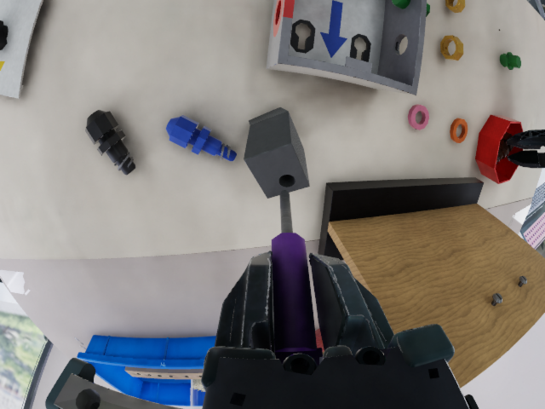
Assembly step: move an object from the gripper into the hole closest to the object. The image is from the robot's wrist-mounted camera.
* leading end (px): [284, 191]
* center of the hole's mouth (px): [287, 181]
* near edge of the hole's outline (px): [286, 174]
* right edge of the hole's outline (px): [295, 180]
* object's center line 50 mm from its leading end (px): [288, 256]
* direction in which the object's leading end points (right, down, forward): [0.00, -0.64, 0.77]
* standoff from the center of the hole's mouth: 10 mm
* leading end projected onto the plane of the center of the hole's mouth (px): [284, 181]
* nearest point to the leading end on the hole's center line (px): [287, 191]
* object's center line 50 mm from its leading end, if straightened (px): [286, 263]

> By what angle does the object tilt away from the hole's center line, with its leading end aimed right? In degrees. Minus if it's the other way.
-1

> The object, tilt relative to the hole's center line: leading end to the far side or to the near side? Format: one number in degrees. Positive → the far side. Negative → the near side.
6
